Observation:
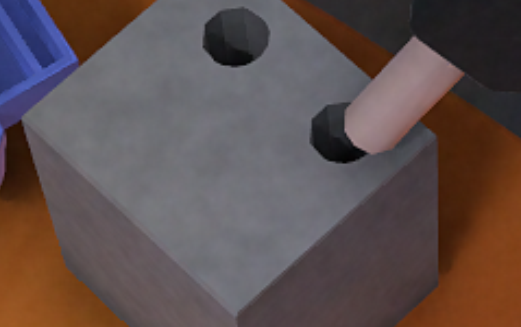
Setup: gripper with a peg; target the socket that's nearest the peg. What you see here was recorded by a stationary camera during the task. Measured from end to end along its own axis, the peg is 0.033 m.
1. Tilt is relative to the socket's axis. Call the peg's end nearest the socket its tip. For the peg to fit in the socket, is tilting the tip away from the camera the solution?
No
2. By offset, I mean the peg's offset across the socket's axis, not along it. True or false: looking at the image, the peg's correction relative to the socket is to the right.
False
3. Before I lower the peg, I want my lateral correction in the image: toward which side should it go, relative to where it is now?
The left.
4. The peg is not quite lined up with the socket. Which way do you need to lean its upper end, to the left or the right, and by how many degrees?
To the left, 23.7°
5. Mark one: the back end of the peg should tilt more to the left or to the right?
left
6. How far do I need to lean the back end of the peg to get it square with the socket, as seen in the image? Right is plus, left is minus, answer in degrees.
-23.7°
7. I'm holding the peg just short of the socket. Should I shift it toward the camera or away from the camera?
I should shift it away from the camera.
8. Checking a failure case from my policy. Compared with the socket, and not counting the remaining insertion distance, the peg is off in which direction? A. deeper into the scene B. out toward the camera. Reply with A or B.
B
